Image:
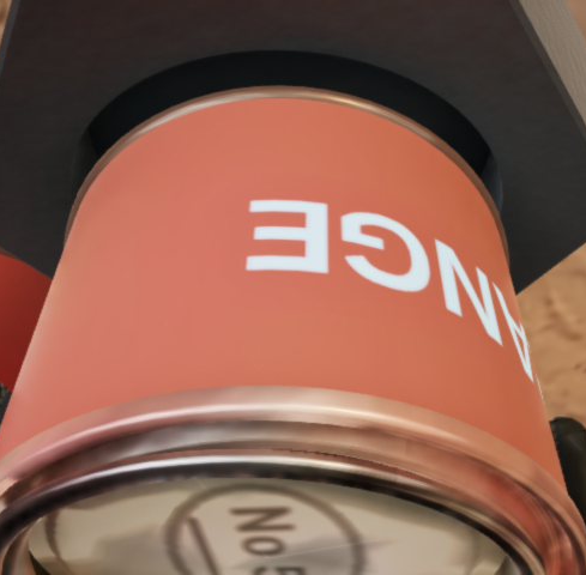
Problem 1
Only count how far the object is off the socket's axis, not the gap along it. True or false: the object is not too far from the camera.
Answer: True

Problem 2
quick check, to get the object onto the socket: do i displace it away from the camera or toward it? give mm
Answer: away from the camera, 5.6 mm

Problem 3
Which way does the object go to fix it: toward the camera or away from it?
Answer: Away from the camera, 5.6 mm.

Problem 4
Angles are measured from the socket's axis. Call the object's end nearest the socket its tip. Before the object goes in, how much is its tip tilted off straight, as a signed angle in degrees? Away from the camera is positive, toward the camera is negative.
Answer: +15°

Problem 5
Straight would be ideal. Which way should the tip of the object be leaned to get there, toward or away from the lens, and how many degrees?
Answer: Toward the lens, 15°
